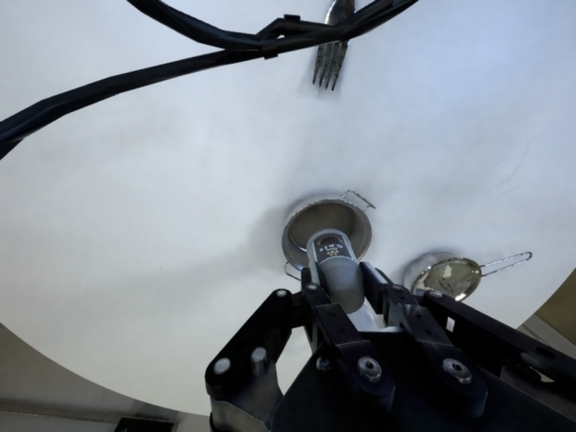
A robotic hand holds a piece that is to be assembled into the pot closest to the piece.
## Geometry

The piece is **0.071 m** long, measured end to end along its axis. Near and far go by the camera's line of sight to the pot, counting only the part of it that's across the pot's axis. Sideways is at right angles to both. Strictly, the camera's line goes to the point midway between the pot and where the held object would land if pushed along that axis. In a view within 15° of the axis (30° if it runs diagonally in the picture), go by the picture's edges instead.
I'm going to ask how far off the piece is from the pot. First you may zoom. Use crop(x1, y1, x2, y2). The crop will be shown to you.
crop(170, 130, 390, 350)
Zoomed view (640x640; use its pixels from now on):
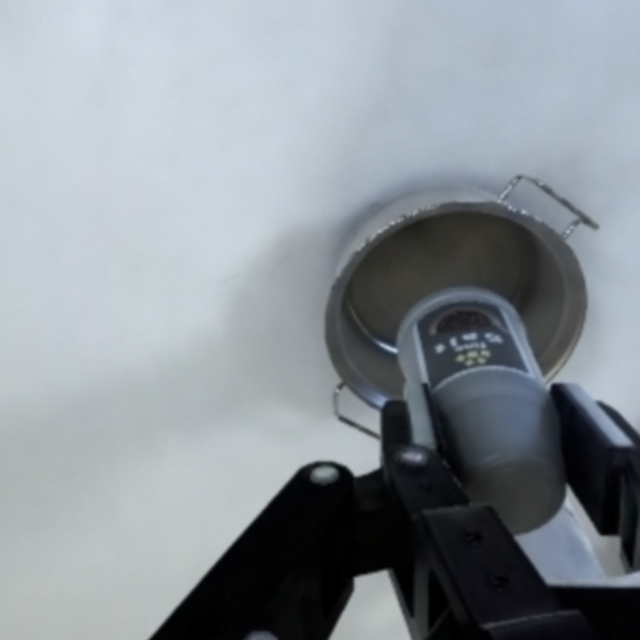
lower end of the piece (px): (459, 341)
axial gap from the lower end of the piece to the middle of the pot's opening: 1.71 cm
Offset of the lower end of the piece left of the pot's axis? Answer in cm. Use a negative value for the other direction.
0.12
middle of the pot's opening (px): (455, 324)
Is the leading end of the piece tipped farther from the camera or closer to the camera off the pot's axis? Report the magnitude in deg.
5 degrees farther
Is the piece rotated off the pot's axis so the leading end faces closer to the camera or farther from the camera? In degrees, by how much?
5 degrees farther
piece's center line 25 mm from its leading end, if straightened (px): (478, 387)
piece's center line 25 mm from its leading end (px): (473, 383)
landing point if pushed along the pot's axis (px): (448, 315)
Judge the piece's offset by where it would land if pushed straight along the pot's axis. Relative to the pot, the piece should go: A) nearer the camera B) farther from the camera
B
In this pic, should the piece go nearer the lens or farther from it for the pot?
Farther
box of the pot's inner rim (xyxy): [328, 205, 582, 421]
